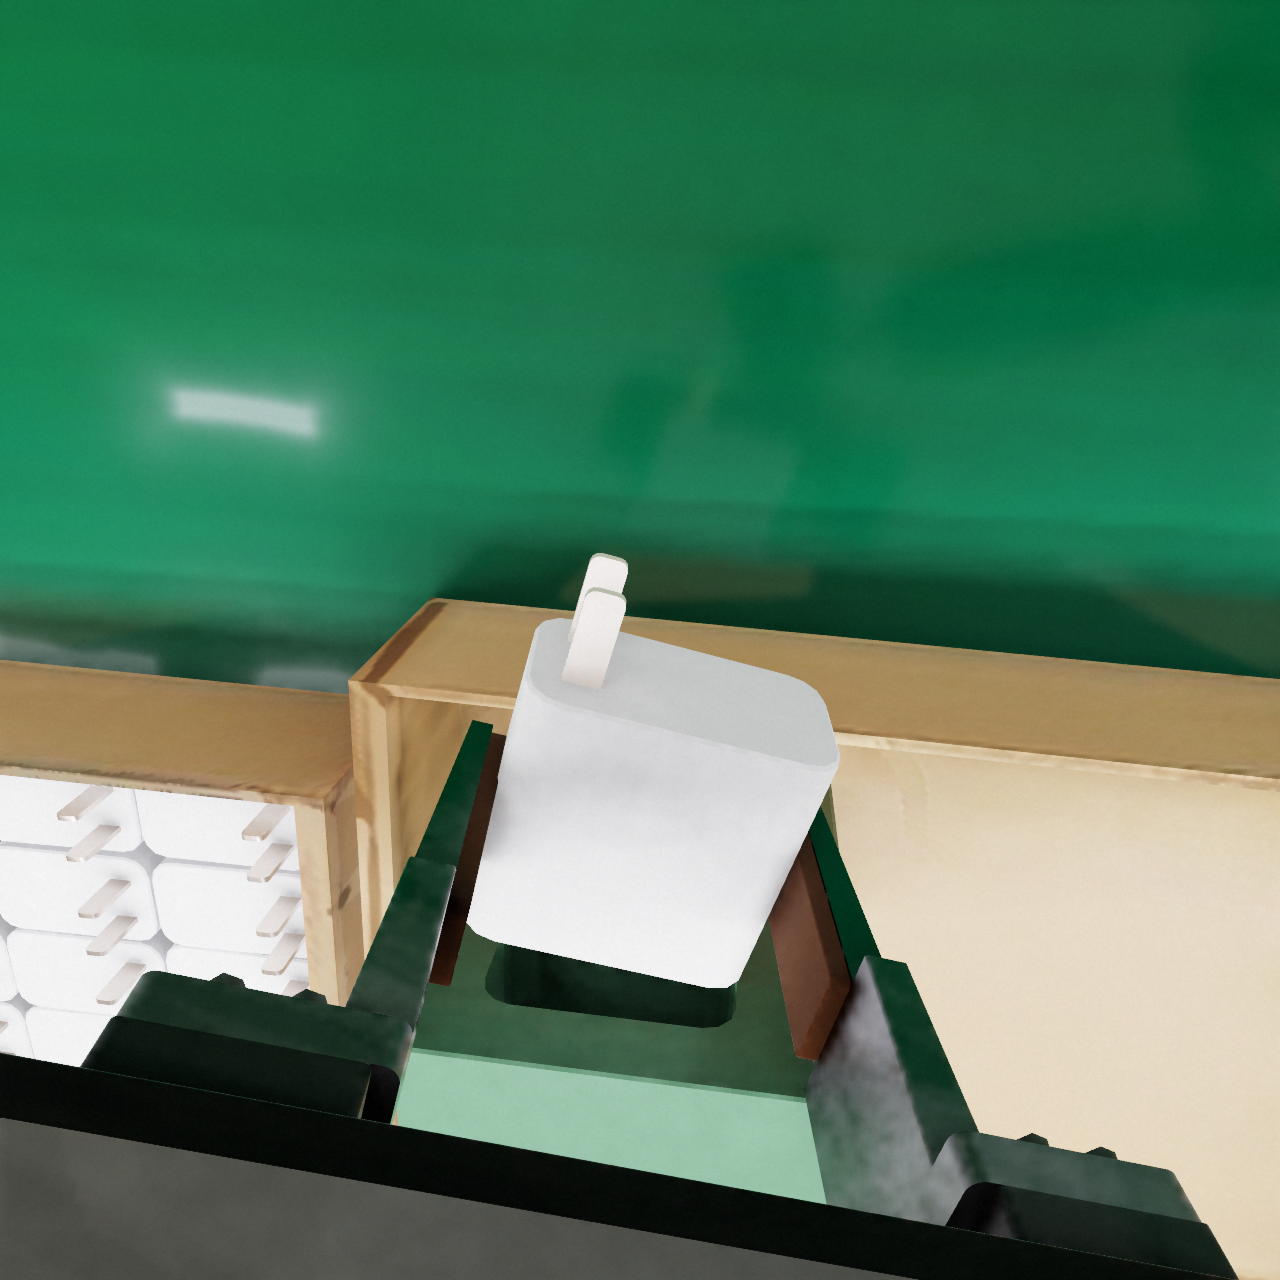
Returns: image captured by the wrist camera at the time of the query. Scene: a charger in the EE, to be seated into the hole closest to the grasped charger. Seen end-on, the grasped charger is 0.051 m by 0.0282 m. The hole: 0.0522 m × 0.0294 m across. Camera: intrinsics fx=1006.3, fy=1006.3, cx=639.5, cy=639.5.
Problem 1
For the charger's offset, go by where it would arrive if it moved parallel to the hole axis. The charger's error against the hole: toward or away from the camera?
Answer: Toward
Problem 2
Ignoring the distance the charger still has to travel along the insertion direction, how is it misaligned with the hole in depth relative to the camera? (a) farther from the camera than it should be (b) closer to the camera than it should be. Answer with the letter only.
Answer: b
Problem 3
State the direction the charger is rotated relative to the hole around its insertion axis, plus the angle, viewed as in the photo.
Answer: counterclockwise, 7°
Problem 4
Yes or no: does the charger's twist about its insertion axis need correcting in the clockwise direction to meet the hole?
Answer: Yes
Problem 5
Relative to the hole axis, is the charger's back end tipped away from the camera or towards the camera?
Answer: towards
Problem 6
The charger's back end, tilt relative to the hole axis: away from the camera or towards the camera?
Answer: towards
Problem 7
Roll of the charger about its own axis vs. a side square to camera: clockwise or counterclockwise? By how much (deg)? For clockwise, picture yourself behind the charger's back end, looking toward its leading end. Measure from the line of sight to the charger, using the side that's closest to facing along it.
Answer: counterclockwise, 12°
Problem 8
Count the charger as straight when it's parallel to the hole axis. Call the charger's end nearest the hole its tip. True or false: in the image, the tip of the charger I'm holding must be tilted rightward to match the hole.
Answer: True
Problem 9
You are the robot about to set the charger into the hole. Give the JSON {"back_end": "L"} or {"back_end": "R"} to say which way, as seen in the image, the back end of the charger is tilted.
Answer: {"back_end": "R"}
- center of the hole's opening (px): [614, 967]
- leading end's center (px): [604, 910]
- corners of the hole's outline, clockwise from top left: [510, 911], [738, 937], [735, 1032], [476, 1000]
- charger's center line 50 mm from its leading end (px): [686, 685]
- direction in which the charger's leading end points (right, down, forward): [-0.28, 0.84, 0.46]
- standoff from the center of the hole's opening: 29.5 mm
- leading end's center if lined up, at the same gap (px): [620, 849]
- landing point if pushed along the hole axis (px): [599, 1036]
